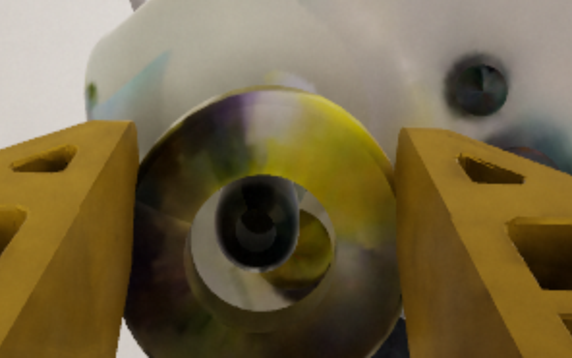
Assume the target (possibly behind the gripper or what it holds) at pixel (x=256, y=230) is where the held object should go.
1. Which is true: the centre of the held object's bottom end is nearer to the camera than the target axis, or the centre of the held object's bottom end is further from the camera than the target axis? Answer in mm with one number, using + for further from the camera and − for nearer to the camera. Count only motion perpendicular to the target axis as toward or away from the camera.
-1.6

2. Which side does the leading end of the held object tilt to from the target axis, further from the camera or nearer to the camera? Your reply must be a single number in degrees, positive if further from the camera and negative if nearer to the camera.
0

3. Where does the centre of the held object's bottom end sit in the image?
[259, 233]

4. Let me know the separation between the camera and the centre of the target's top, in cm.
11.0 cm

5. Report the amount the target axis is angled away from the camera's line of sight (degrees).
22 degrees

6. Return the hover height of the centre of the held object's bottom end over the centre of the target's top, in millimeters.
4.8 mm

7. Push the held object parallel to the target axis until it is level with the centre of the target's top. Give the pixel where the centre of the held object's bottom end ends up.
[260, 218]

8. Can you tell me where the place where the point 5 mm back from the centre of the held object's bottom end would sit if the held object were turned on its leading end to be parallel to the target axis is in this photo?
[258, 251]

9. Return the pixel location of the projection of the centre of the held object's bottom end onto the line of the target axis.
[255, 246]
